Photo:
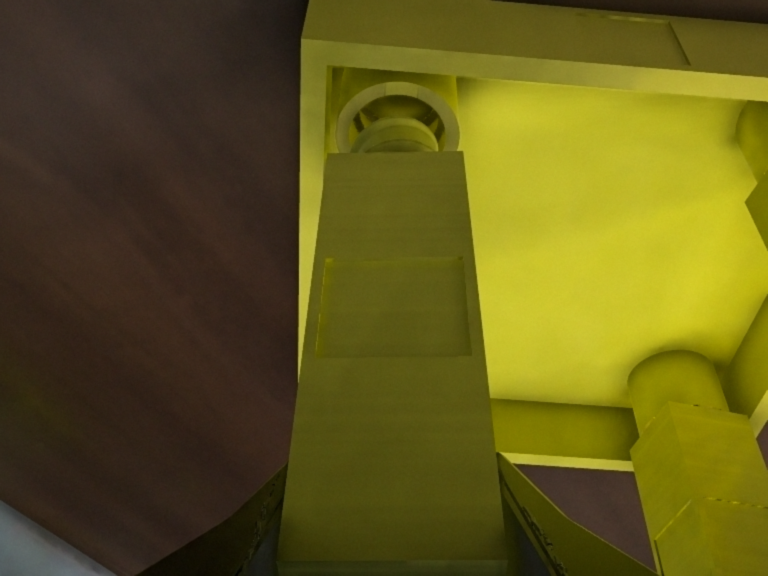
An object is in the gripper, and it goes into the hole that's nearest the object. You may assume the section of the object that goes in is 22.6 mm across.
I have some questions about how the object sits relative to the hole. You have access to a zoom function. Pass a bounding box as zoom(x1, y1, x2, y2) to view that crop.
zoom(180, 10, 590, 420)
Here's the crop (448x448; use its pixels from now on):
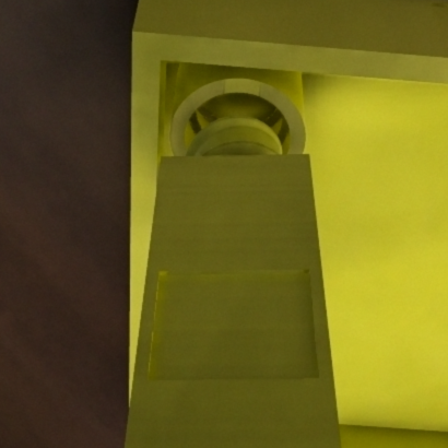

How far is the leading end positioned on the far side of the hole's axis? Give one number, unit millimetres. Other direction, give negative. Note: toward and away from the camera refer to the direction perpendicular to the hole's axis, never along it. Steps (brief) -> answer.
Leading end at [237, 152], hole at [237, 139]
Gap along the axis ≈ 4.7 mm
Pushed straight in, it lands at [237, 140]
Its miss has a component of 1.6 px away from the camera
Scale that way ≈ 3.63 px/mm
Offset = 1.6 / 3.63 = 0.4 mm
So: 0.4

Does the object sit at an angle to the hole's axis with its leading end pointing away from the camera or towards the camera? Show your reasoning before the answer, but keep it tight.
If it were straight, the object would be seen about 34° from end-on
It's seen about 31° from end-on
Its rear end leans 34 - 31 = 3° towards the camera, so its leading end points away from the camera
So: away

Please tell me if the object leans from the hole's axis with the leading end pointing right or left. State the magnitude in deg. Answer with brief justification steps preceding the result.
Leading end at [237, 152]
50 mm back along its center line: [236, 291]
If it were straight, that would be at [233, 299]
The difference has a component of 3.2 px right
At about 5.25 px/mm, that's 3.2 / 5.25 = 0.6 mm
Its rear end leans asin(0.6 / 50) = 1° that way, so its leading end points left
So: 1° left

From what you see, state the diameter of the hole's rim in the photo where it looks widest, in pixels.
106

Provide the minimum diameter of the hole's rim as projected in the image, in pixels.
90

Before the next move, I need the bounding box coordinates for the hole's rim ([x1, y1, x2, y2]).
[184, 92, 290, 182]
